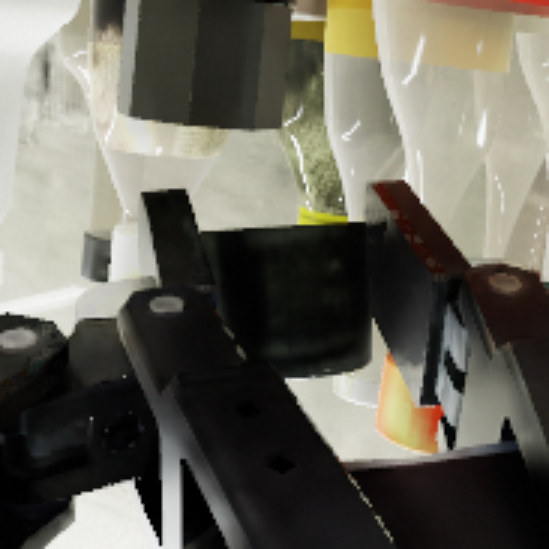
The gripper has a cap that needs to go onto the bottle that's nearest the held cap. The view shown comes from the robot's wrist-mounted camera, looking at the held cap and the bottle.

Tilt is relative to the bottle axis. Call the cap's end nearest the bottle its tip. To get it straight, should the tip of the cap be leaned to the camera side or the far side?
Lean it 11.2° to the camera side.

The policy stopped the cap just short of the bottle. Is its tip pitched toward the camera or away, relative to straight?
Its tip is pitched away from the camera.

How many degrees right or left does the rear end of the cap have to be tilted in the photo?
9.6° left.

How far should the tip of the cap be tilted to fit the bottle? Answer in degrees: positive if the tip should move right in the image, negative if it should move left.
+9.6°

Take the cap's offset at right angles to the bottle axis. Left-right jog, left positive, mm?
14.2 mm

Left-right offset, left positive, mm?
-14.2 mm

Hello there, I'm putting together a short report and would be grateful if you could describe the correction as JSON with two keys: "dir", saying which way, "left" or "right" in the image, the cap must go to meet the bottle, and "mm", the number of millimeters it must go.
{"dir": "left", "mm": 14.2}
